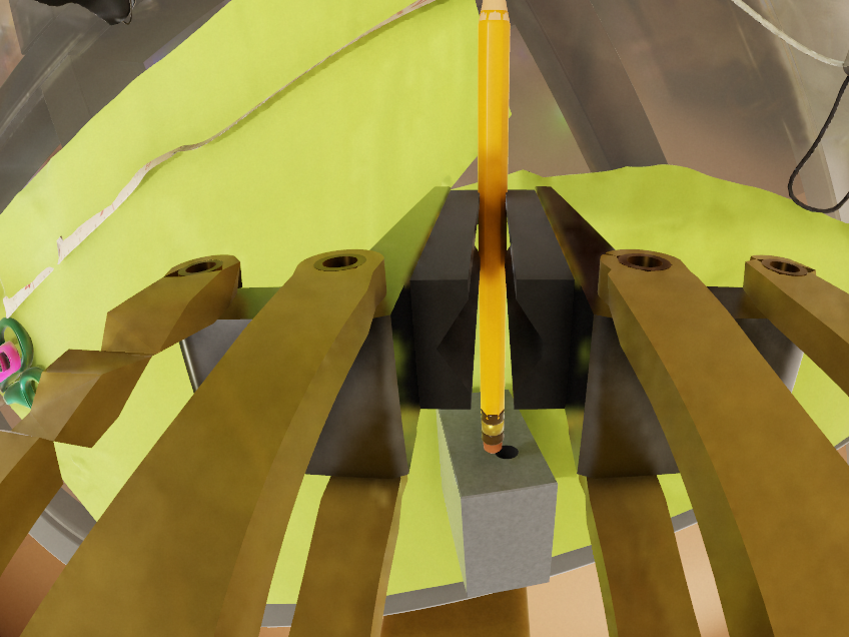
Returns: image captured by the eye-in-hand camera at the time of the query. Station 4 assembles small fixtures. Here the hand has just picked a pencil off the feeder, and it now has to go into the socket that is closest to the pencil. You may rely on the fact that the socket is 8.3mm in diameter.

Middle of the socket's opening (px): (506, 452)
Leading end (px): (492, 449)
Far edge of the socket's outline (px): (506, 445)
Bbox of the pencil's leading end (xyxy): [483, 443, 501, 455]
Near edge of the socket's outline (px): (506, 459)
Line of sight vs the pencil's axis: 46 degrees
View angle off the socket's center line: 54 degrees
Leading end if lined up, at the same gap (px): (506, 438)
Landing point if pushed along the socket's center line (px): (492, 463)
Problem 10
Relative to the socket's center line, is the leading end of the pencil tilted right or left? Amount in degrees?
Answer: 0 degrees
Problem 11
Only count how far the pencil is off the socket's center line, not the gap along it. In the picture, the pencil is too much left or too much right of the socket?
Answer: Too much left
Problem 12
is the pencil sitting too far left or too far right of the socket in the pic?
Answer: too far left
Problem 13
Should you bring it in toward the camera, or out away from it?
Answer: Out away from it
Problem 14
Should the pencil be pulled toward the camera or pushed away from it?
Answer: pushed
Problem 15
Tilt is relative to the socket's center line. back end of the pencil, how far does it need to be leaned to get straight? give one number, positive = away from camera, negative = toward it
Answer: +9°
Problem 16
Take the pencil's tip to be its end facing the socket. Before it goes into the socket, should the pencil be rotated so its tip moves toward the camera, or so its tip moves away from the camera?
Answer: It should be rotated so its tip moves toward the camera.
